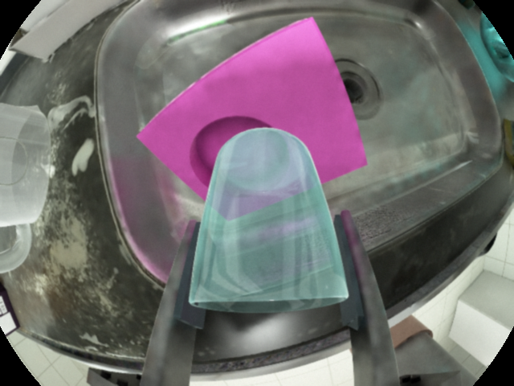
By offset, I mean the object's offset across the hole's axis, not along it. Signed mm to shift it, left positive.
13.8 mm
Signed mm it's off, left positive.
-13.8 mm
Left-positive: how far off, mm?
-13.8 mm
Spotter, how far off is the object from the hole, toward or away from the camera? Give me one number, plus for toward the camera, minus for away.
+3.8 mm
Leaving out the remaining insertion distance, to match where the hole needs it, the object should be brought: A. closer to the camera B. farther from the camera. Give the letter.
B
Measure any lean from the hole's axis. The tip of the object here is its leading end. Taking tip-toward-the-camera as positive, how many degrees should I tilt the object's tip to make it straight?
-7 degrees
